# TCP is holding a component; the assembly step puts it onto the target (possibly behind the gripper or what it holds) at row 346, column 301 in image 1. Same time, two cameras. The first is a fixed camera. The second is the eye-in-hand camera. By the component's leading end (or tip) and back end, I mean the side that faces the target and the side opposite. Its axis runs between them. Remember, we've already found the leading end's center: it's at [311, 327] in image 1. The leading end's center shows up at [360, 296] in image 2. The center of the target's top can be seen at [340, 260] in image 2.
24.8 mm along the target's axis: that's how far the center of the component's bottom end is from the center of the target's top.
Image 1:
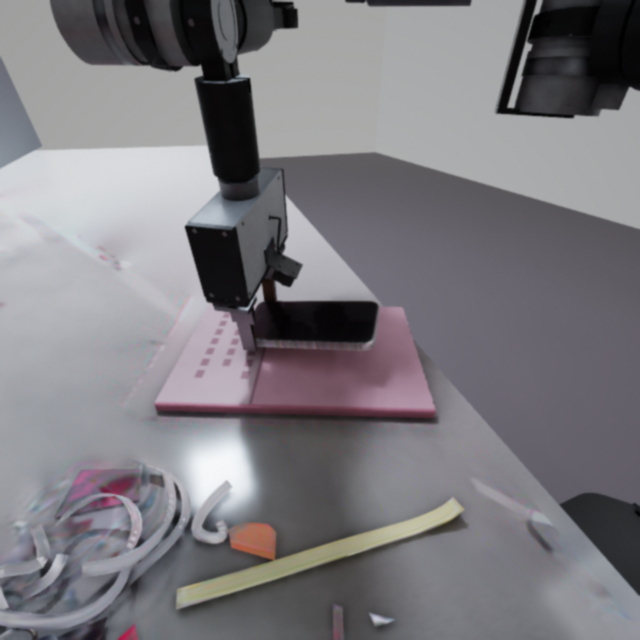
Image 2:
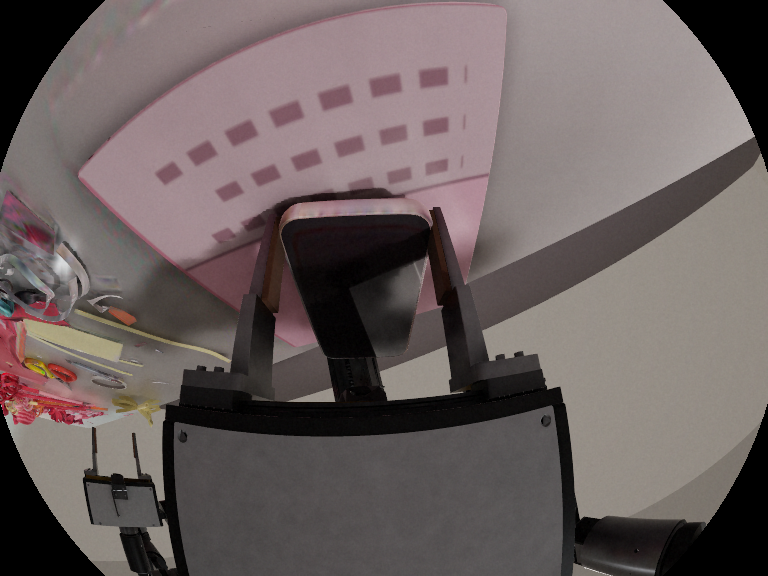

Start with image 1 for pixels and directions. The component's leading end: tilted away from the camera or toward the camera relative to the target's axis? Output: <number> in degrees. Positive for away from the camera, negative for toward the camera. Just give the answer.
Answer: 8
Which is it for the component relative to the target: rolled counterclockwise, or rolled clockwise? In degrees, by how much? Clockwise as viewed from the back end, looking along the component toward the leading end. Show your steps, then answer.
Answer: Across its leading end, its midline runs from [252, 326] to [377, 328]
Matched to the target, that would run from [248, 334] to [377, 320]
So it's rolled about 11° clockwise
So: Clockwise, 11°
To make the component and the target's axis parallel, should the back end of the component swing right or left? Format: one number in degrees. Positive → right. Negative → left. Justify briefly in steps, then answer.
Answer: Leading end at [311, 327]
10 mm back along its center line: [310, 321]
If it were straight, that would be at [311, 320]
The difference has a component of 1.5 px left
At about 0.82 px/mm, that's 1.5 / 0.82 = 1.8 mm
Its back end leans asin(1.8 / 10) = 10° that way, so its leading end points right
So: 10
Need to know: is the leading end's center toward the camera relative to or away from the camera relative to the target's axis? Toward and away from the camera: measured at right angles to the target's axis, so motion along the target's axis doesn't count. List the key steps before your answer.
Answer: Image 1: leading end at [311, 327], target at [301, 346]
Image 2: leading end at [360, 296], target at [340, 260]
Let g be the gap along the axis, d the offset away from image 1's camera, and s the offset to the right in image 1
s ≈ 13.6 mm
In image 1 it looks 23.0 mm out along the axis: 0.8 g + 0.6 d - 0.01 s = 23.0
In image 2 it looks 8.7 mm across the axis (right is positive): 0.97 d + 0.24 s = 8.7
Solving: g = 24.7 mm, d = 5.6 mm
So: Away
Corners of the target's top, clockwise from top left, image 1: [210, 302], [402, 306], [437, 412], [152, 404]
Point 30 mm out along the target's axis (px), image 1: [300, 326]
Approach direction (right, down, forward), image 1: [-0.01, 0.84, 0.54]
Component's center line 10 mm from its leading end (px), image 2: [361, 308]
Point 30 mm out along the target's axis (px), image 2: [348, 297]
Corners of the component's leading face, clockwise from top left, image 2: [278, 203], [431, 196], [404, 343], [325, 347]
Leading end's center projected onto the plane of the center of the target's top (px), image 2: [354, 267]
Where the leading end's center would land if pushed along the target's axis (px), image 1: [311, 343]
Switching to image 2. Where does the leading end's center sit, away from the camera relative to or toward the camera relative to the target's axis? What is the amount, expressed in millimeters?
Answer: Away, 12.1 mm
